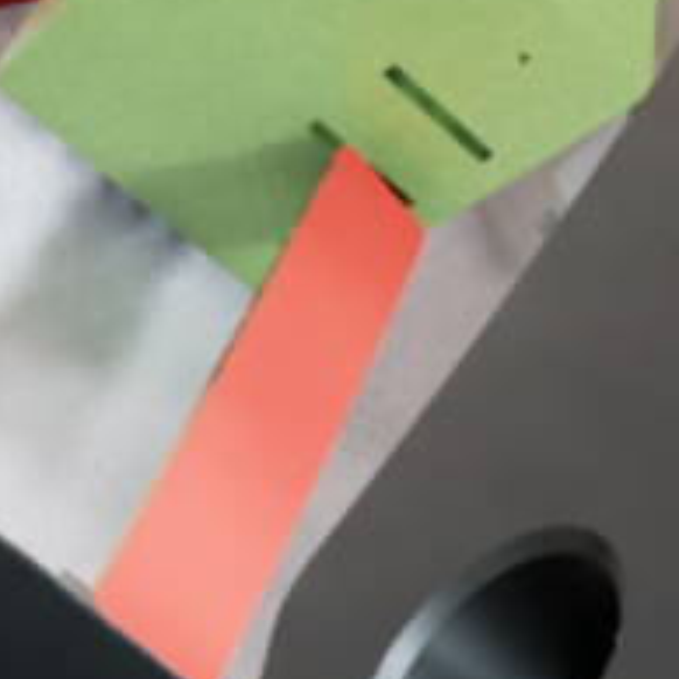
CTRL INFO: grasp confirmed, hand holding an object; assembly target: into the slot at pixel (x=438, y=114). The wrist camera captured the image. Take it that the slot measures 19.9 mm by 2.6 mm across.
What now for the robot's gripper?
Tilt the object's tail end 6° right, pivoting on its leading end. Twist it 5° counterclockwise, as seen from its tail end. Shift the object 0.005 m right and 0.013 m to the near side. Then slide it straight in.

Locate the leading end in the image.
(383, 188)

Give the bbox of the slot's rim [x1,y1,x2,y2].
[381, 64, 494, 162]

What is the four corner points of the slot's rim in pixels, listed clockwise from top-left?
(381, 73), (394, 64), (494, 154), (481, 162)

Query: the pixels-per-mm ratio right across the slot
7.2

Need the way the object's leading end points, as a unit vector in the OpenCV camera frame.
[0.45, -0.63, 0.63]

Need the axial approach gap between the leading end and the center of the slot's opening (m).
0.004

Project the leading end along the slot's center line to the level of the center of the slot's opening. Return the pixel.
(388, 170)

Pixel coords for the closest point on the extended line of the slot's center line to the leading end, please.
(434, 132)
